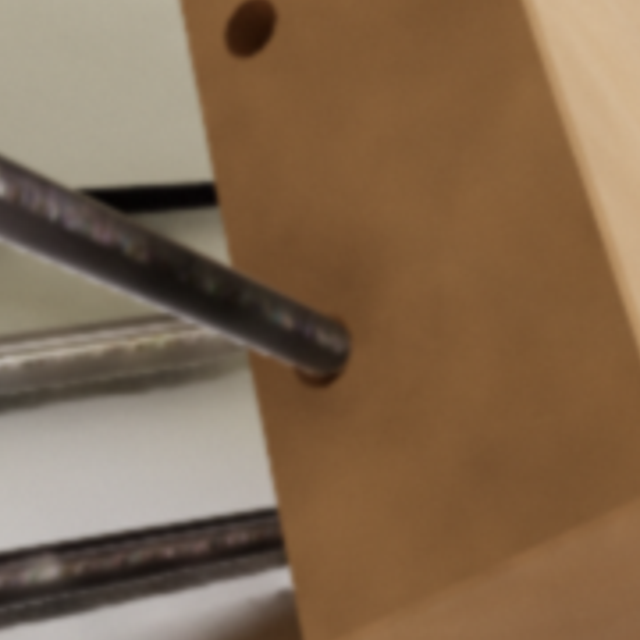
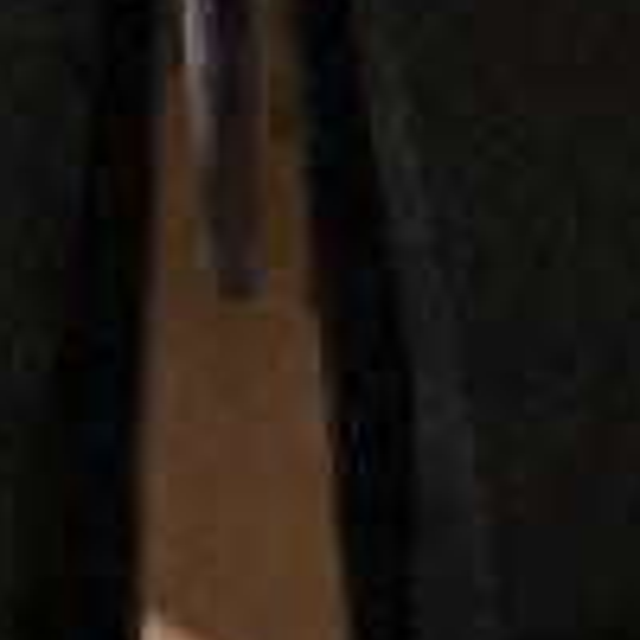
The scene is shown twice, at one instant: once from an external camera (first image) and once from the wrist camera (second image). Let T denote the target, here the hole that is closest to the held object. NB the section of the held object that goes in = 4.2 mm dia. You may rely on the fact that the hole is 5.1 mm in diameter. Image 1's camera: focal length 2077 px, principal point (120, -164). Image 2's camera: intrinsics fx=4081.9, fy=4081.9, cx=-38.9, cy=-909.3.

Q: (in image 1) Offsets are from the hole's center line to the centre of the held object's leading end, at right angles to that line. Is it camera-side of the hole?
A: Yes.

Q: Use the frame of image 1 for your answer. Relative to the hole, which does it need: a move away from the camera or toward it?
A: away

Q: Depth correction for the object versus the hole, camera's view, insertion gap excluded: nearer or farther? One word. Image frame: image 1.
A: farther
